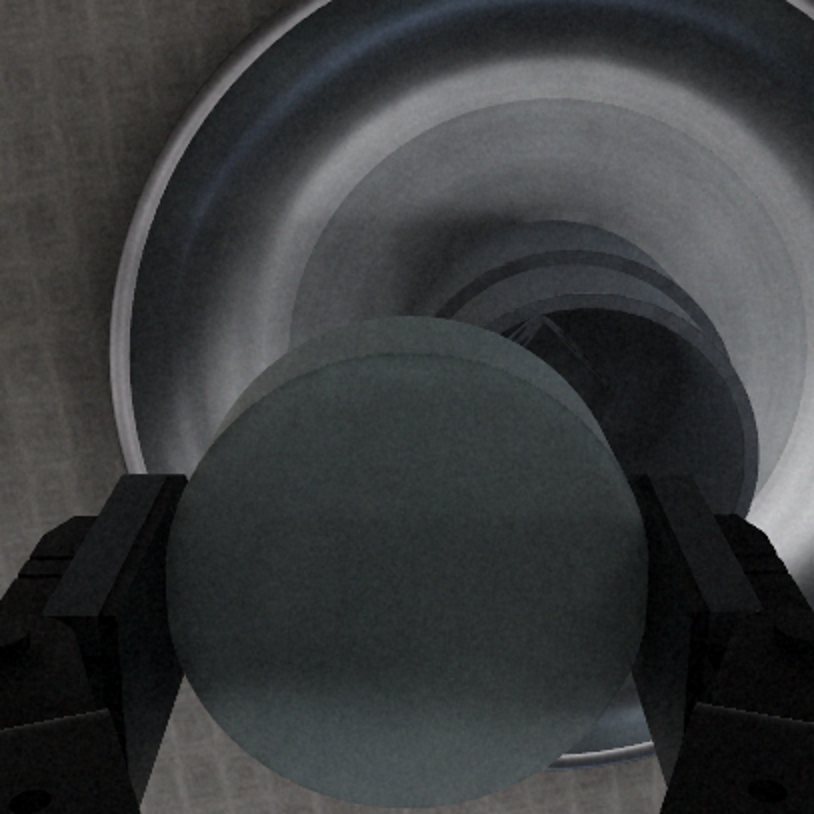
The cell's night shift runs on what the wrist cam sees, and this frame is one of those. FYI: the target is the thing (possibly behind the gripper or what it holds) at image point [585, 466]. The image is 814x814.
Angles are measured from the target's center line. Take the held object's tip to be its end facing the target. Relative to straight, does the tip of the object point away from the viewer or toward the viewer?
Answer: away
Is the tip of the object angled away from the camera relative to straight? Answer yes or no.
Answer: yes
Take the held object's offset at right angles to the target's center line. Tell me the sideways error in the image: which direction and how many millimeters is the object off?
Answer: Left, 23 mm
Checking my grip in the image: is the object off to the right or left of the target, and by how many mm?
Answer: Left, 23 mm
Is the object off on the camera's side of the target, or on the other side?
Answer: the other side
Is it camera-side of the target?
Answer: No.
